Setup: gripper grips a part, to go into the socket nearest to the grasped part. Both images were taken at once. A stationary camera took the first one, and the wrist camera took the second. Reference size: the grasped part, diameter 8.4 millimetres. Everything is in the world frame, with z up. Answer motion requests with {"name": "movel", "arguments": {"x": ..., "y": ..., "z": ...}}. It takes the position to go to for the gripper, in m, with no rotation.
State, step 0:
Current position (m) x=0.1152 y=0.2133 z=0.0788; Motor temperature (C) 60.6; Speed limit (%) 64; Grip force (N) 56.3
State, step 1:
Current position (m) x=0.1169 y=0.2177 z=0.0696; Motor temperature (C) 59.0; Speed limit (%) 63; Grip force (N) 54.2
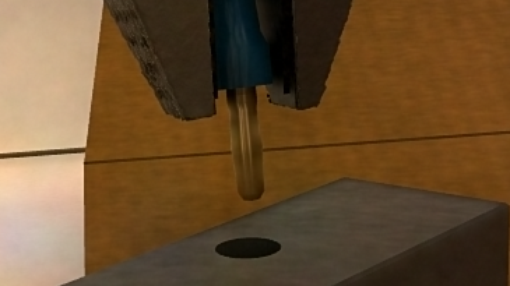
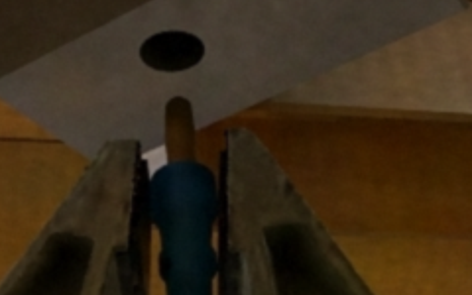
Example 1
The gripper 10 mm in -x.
{"name": "movel", "arguments": {"x": 0.1069, "y": 0.2177, "z": 0.0696}}
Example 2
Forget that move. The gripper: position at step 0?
x=0.1152 y=0.2133 z=0.0788
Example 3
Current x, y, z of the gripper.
x=0.1169 y=0.2177 z=0.0696
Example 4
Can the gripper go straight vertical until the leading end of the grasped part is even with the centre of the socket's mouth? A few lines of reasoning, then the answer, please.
Now at x=0.1169 y=0.2177 z=0.0696
Move by x=0.0000 y=0.0000 z=-0.0072
x: 0.1169 + 0.0000 = 0.1169
y: 0.2177 + 0.0000 = 0.2177
z: 0.0696 - 0.0072 = 0.0624
Answer: {"name": "movel", "arguments": {"x": 0.1169, "y": 0.2177, "z": 0.0624}}
